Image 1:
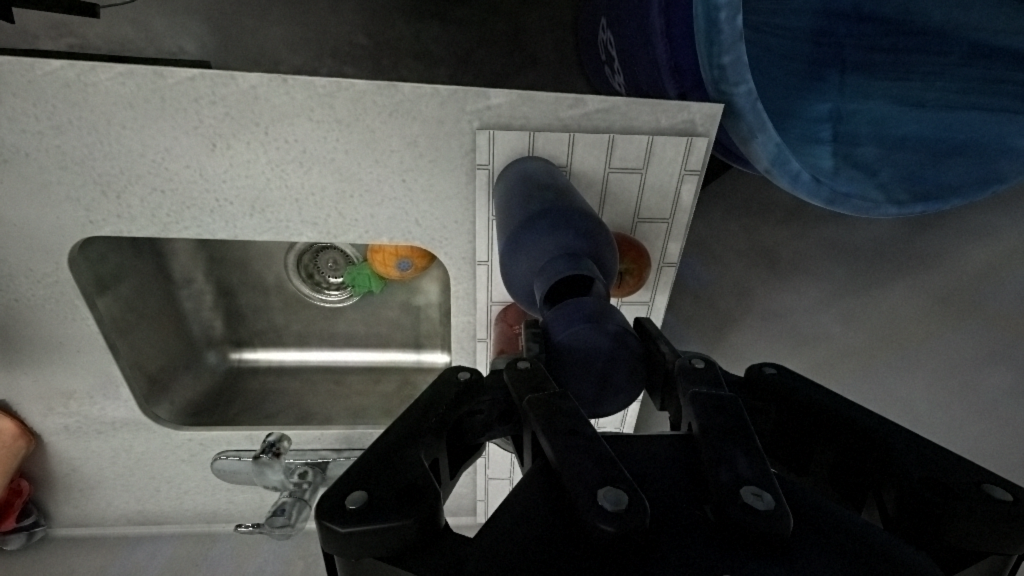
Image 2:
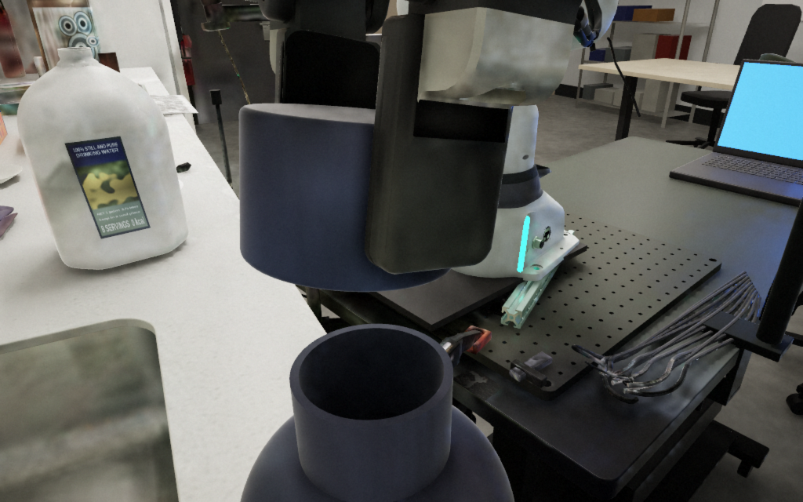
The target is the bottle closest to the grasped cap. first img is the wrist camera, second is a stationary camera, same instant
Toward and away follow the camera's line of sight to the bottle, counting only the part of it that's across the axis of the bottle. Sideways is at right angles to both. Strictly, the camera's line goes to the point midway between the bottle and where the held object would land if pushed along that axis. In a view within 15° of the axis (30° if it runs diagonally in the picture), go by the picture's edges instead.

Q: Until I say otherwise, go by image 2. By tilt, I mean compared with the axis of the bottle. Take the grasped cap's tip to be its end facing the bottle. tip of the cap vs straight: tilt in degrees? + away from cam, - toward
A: -7°

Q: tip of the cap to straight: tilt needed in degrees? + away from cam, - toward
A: +7°

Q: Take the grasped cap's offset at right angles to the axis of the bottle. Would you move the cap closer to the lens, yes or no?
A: Yes

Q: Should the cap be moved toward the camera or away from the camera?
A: toward the camera

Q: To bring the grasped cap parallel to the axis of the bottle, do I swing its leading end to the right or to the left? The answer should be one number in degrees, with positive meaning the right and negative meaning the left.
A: 6

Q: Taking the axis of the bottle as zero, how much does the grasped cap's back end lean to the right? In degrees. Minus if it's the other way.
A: 6

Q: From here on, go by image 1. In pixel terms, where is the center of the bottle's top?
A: [574, 302]

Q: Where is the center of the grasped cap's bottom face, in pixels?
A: [582, 340]

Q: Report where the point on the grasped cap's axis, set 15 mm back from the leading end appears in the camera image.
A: [588, 357]

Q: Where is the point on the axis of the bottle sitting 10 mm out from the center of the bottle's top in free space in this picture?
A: [579, 313]

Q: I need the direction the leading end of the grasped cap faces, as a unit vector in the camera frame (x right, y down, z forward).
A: [0.00, -0.33, 0.94]

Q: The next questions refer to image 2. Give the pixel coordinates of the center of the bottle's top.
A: [371, 368]

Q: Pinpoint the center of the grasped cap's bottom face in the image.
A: [349, 253]

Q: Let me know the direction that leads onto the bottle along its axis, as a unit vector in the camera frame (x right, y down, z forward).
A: [0.01, 0.90, 0.43]

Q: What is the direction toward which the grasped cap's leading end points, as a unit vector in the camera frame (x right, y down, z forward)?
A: [-0.09, 0.95, 0.31]

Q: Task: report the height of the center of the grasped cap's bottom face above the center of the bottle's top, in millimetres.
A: 28.4 mm

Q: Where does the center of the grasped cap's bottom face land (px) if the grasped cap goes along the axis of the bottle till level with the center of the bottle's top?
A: [356, 367]

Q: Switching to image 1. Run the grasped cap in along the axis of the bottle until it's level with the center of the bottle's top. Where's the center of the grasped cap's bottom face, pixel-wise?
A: [570, 307]

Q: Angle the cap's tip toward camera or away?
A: toward
